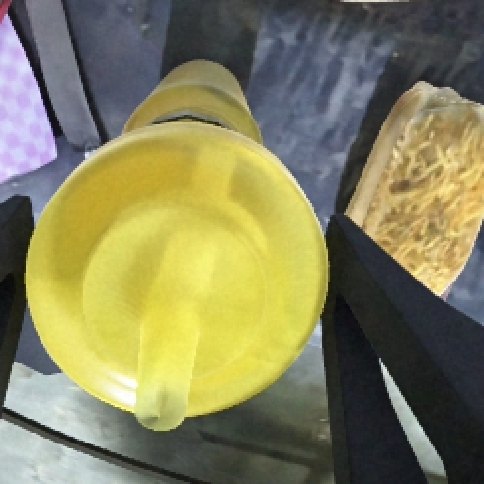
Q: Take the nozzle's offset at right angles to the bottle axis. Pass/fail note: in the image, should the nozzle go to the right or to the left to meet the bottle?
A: To the left
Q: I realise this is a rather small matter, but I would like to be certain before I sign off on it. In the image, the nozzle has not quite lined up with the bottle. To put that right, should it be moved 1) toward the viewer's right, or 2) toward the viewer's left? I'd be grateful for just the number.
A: 2
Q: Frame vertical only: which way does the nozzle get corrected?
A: Toward the bottom
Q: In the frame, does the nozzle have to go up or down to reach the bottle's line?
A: It has to go down in the frame.
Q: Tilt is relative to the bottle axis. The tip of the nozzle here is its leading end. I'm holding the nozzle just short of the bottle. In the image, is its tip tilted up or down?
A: Down
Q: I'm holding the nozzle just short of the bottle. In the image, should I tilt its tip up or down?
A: Up
